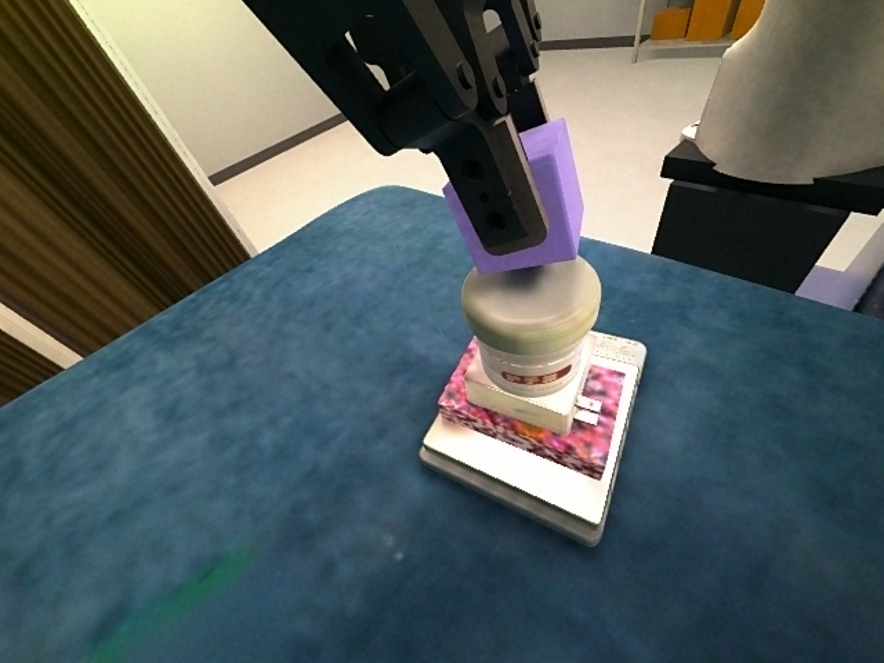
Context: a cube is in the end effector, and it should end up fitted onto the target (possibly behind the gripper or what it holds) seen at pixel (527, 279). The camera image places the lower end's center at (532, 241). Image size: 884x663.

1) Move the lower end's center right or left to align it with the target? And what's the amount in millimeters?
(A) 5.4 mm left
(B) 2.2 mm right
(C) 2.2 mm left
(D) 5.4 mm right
C
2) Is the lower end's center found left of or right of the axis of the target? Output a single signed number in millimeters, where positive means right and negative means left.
2.2
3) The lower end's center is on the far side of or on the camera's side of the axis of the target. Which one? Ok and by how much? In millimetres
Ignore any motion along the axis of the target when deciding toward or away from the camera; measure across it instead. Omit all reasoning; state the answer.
Far side, 9.8 mm
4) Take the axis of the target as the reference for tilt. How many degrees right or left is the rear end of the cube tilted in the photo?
14° left.
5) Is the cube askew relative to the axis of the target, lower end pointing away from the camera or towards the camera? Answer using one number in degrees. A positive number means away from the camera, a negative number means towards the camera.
-7
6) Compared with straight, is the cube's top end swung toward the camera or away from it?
The top end is swung away from the camera.
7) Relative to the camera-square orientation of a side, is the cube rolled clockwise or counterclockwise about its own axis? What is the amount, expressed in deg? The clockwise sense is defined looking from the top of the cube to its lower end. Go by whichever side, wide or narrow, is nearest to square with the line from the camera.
Clockwise, 17°
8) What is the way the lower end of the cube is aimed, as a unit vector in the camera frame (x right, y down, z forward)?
[0.40, 0.73, 0.56]
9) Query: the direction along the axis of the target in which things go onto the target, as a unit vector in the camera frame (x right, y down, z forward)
[0.19, 0.67, 0.72]
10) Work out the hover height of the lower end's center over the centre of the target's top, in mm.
10.5 mm
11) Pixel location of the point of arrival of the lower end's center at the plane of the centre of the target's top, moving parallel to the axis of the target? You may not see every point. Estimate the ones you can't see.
(533, 263)
